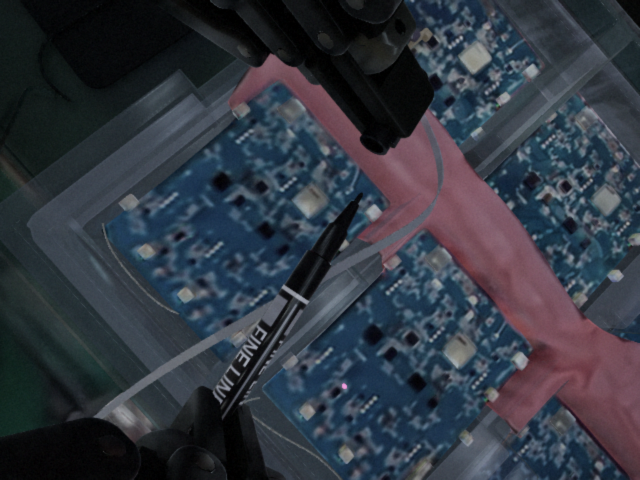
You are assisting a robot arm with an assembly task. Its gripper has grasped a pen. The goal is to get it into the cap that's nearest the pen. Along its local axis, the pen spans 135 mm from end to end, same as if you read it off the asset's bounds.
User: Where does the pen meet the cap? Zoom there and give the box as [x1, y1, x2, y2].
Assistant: [290, 120, 470, 300]
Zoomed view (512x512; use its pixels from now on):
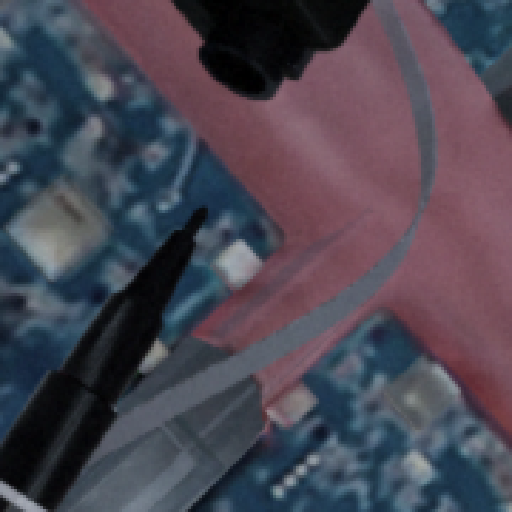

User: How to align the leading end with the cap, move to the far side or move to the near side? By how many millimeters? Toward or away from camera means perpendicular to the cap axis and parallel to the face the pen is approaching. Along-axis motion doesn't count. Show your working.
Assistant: Leading end at [205, 207], cap at [236, 71]
Gap along the axis ≈ 17.5 mm
Pushed straight in, it lands at [280, 90]
Its miss has a component of 7.7 px to the near side
Scale that way ≈ 3.66 px/mm
Offset = 7.7 / 3.66 = 2.1 mm
So: 2.1 mm to the far side

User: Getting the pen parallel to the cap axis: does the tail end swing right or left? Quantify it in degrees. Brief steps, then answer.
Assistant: Leading end at [205, 207]
30 mm back along its center line: [66, 418]
If it were straight, that would be at [69, 419]
The difference has a component of 2.7 px left
At about 8.72 px/mm, that's 2.7 / 8.72 = 0.3 mm
Its tail end leans asin(0.3 / 30) = 1° that way, so its leading end points right
So: 1° right

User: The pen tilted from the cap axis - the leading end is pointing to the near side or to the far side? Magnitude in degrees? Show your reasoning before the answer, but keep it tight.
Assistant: If it were straight, the pen would be seen about 71° from end-on
It's seen about 72° from end-on
Its tail end leans 72 - 71 = 1° to the far side, so its leading end points to the near side
So: 1° to the near side

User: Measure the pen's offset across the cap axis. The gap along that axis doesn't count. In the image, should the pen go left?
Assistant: Yes

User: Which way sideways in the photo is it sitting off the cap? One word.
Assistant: right
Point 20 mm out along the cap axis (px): [151, 202]
